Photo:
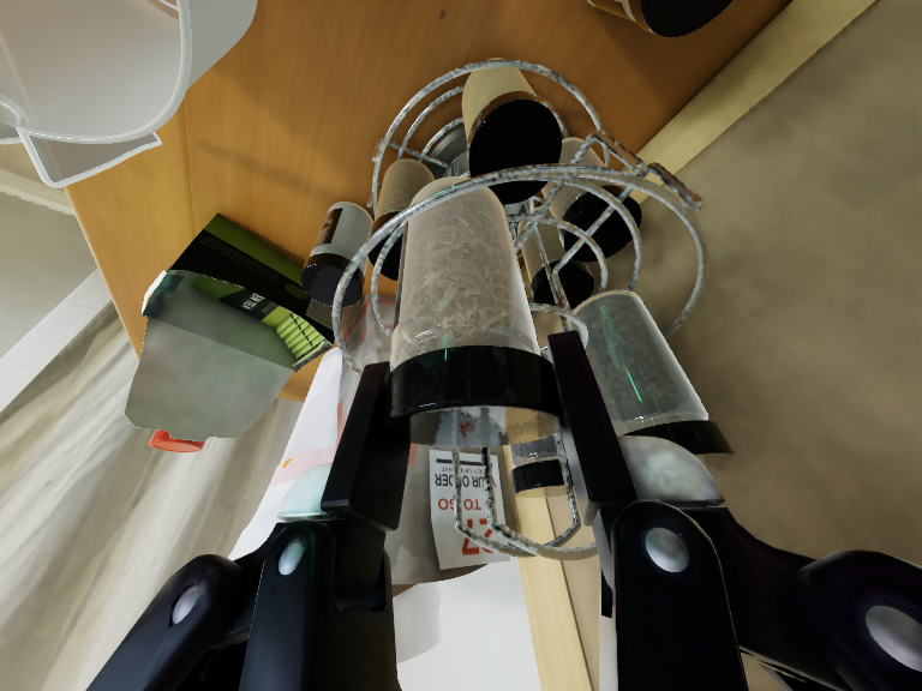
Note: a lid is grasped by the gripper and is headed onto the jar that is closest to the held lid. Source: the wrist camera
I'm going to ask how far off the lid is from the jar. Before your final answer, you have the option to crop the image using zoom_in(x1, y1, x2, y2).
zoom_in(320, 240, 580, 500)
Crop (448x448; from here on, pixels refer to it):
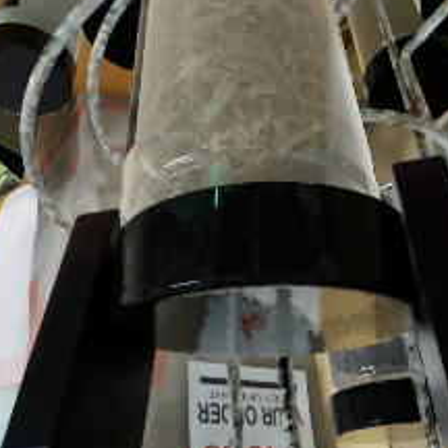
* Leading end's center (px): [263, 249]
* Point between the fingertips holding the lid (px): [261, 216]
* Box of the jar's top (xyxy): [120, 151, 381, 283]
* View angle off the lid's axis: 68°
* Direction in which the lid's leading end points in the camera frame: [-0.02, -0.87, 0.49]
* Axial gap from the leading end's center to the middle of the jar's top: 3.5 mm
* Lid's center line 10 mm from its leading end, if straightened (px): [268, 310]
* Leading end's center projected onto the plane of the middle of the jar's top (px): [261, 230]
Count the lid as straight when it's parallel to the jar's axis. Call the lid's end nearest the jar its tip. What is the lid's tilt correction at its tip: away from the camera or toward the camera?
The tip needs 6° away from the camera.
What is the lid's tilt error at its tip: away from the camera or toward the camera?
The tip is off by 6° toward the camera.
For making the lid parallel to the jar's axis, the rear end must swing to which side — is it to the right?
Yes
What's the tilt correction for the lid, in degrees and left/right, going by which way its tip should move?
2° left
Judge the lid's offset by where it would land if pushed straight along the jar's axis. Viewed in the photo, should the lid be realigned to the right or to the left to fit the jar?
Left
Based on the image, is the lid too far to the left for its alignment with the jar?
No
